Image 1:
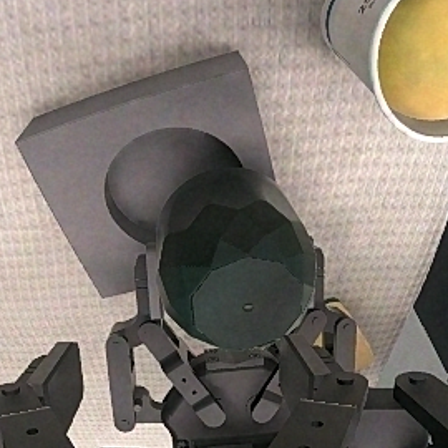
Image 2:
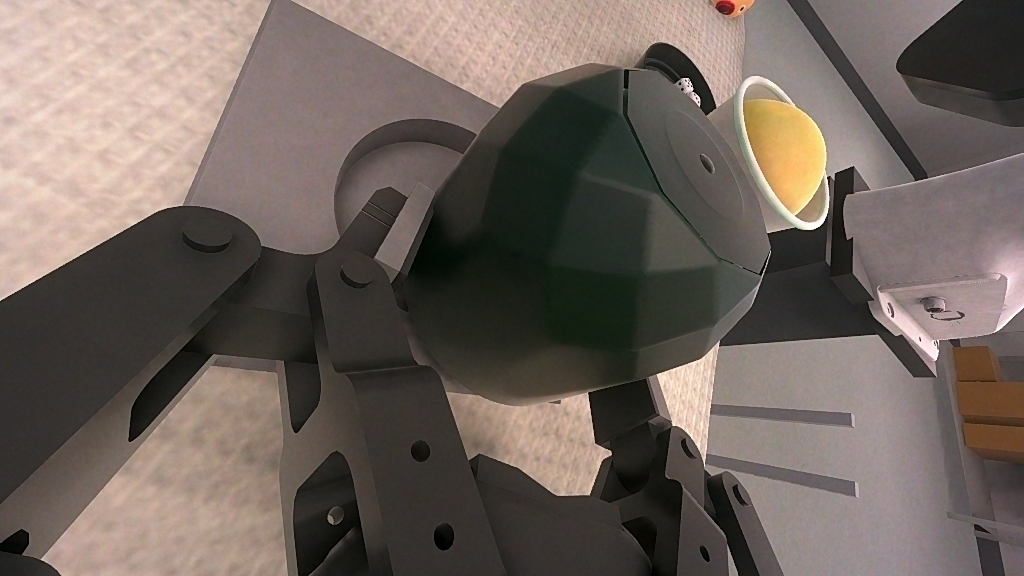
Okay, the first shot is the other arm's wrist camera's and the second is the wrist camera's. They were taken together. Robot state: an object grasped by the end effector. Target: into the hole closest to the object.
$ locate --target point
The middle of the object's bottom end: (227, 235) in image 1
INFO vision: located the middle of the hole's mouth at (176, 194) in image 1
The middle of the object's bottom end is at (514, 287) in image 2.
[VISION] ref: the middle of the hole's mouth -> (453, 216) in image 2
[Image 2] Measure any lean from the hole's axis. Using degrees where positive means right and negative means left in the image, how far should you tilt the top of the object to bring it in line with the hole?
-5°
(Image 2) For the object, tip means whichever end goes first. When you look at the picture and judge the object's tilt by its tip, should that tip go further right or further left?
The tip should go further right.
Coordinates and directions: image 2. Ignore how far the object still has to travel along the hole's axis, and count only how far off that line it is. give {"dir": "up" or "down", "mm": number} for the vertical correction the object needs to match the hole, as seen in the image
{"dir": "up", "mm": 27}
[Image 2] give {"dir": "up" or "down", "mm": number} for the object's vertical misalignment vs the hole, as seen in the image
{"dir": "down", "mm": 27}
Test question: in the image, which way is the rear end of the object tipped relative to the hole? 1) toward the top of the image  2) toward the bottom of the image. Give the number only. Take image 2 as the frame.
1
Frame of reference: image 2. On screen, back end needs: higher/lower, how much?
Lower, 10°
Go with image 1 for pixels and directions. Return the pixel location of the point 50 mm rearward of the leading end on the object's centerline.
(241, 285)
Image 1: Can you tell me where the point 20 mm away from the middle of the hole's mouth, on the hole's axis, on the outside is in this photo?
(176, 215)
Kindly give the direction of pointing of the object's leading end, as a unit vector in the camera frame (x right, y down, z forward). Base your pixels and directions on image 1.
[-0.06, -0.40, 0.92]
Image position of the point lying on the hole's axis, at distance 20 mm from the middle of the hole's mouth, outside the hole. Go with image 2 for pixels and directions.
(475, 192)
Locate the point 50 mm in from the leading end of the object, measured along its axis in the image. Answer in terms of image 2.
(636, 207)
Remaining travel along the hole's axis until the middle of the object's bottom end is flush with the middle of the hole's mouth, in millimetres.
14 mm
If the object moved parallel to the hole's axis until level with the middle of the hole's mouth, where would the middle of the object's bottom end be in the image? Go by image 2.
(496, 295)
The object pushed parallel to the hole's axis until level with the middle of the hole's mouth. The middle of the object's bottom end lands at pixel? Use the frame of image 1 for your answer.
(225, 220)
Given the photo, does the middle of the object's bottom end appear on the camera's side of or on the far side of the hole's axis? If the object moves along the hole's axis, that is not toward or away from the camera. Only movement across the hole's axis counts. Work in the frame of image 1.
far side
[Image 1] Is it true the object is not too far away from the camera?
No
